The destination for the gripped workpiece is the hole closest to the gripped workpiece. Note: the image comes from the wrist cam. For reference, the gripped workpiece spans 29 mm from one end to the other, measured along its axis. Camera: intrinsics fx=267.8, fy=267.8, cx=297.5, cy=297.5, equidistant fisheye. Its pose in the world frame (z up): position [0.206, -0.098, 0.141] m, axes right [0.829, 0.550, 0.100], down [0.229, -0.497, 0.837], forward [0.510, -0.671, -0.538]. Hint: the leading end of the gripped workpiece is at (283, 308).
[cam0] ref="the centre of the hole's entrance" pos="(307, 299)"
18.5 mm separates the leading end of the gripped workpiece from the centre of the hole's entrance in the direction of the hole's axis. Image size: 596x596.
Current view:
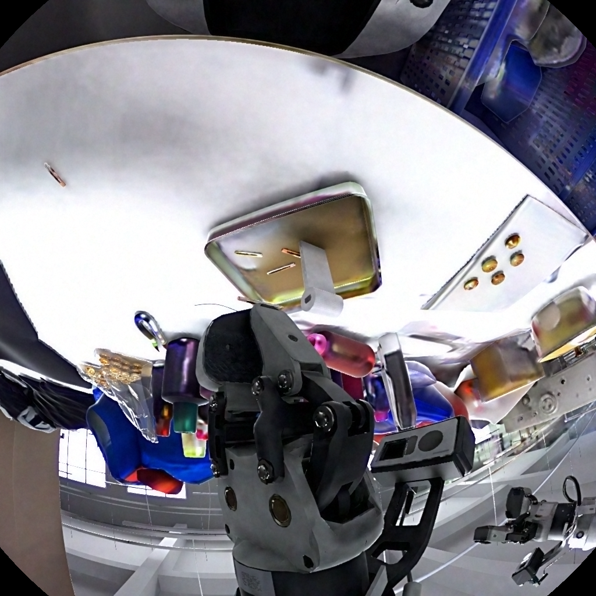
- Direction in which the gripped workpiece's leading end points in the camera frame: [0.77, 0.21, 0.61]
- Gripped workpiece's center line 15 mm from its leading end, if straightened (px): (259, 302)
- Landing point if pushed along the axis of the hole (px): (309, 315)

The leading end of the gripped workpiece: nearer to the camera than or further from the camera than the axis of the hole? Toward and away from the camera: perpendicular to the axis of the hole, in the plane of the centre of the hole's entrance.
Nearer

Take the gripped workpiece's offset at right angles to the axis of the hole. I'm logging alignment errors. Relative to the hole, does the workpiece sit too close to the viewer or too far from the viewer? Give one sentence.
It sits too close to the viewer.

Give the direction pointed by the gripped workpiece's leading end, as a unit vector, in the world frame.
[0.99, -0.09, -0.07]

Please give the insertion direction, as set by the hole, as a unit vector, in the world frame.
[1.00, 0.00, 0.00]

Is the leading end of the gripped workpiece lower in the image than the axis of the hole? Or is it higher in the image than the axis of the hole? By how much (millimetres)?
9.2 mm lower

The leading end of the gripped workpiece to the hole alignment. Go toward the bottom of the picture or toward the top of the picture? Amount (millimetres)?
9.2 mm up

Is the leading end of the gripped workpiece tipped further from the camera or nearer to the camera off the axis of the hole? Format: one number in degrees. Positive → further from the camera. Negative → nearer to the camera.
7

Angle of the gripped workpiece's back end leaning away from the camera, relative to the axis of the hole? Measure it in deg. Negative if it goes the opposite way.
-7

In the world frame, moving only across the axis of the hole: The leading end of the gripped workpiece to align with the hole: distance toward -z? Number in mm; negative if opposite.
11.1
